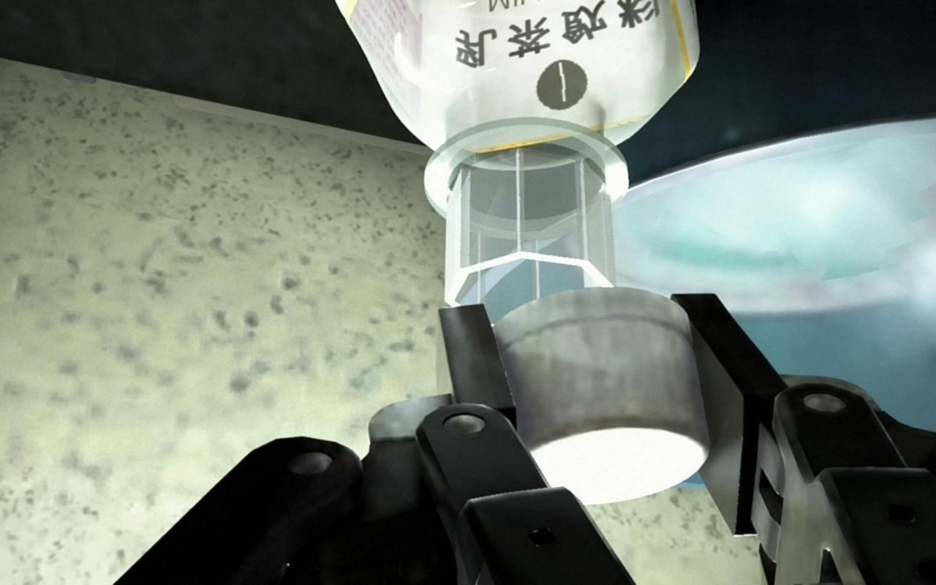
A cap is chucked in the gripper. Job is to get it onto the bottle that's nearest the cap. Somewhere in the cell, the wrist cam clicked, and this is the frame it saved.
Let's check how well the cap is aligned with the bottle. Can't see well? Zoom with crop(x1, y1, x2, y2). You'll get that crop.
crop(330, 45, 870, 585)
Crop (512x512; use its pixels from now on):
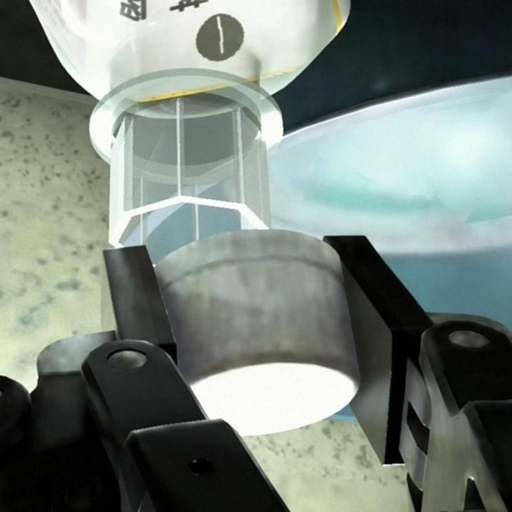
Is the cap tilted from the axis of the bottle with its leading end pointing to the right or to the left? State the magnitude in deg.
Left, 5°
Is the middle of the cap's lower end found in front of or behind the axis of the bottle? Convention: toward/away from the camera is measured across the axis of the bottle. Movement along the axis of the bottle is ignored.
Behind
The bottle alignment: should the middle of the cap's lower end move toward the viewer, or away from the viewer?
Toward
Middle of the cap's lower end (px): (242, 275)
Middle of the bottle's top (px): (189, 238)
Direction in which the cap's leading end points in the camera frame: [-0.08, -0.87, 0.49]
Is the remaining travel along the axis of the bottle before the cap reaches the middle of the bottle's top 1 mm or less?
No
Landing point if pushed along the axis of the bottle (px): (240, 245)
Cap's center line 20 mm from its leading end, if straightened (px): (248, 392)
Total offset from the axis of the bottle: 0.9 cm
